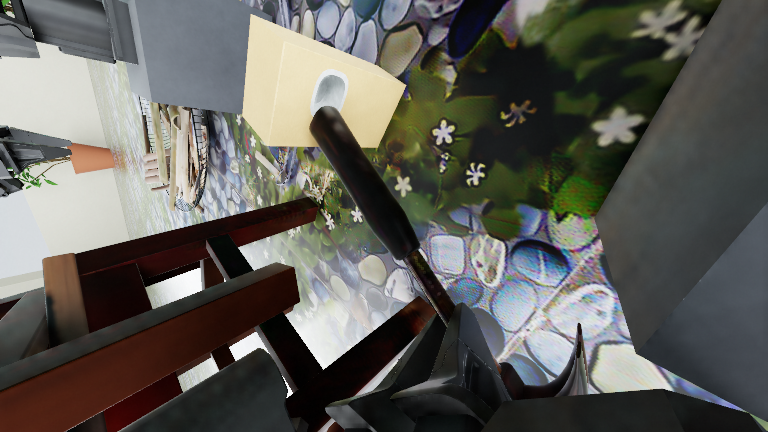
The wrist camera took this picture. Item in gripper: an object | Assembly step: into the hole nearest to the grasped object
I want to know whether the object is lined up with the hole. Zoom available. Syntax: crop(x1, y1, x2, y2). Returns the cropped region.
crop(250, 20, 470, 240)
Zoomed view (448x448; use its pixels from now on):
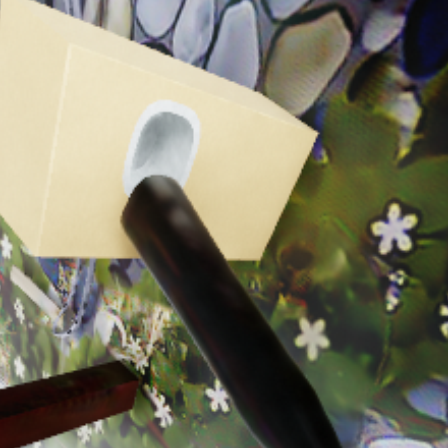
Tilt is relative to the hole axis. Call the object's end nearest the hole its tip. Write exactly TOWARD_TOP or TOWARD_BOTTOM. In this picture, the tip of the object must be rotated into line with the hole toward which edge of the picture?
TOWARD_BOTTOM
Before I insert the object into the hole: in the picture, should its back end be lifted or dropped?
Lifted
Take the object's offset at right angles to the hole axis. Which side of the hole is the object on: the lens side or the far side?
the far side
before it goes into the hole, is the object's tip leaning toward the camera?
yes
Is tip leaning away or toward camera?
toward
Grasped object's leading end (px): [148, 203]
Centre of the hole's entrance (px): [162, 157]
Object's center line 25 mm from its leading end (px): [177, 249]
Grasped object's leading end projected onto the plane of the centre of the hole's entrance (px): [143, 199]
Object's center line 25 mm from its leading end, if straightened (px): [184, 237]
